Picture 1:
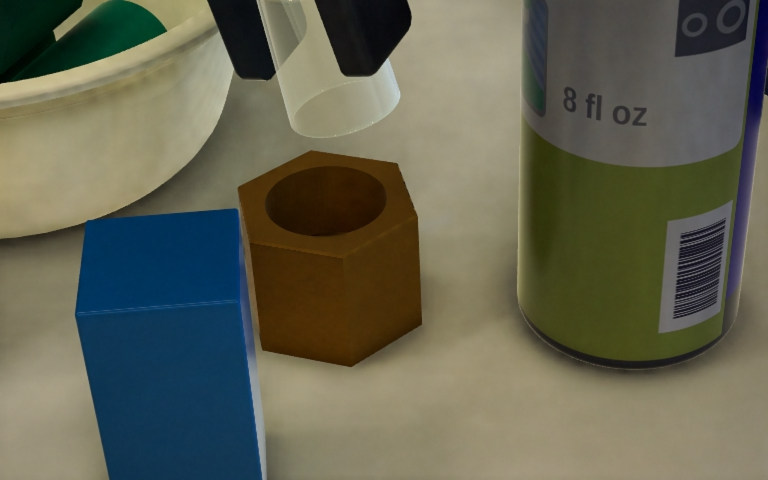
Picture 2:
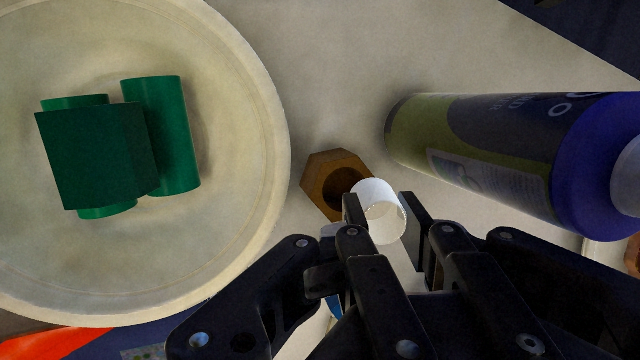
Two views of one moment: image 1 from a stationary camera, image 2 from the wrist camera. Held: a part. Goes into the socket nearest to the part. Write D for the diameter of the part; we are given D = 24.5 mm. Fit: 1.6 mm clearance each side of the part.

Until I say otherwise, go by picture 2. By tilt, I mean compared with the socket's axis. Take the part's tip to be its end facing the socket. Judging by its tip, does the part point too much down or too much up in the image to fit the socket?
up
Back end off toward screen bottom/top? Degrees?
Toward screen bottom, 2.1°
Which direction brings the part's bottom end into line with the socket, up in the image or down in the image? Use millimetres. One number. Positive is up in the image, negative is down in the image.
-0.9
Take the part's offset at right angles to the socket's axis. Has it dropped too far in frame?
No
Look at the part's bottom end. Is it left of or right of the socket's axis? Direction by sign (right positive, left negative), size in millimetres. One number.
6.2
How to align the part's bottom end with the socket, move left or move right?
left
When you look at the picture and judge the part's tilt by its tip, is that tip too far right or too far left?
The tip is too far right.
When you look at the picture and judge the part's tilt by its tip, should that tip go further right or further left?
The tip should go further left.
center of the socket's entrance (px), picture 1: [325, 200]
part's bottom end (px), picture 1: [345, 108]
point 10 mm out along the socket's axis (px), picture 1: [322, 163]
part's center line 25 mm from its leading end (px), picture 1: [313, 3]
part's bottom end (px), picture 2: [371, 199]
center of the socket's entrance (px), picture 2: [344, 189]
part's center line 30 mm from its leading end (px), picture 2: [383, 222]
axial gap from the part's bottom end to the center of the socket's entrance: 25.2 mm
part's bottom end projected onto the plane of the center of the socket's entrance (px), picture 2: [354, 187]
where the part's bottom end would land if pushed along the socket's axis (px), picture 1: [351, 204]
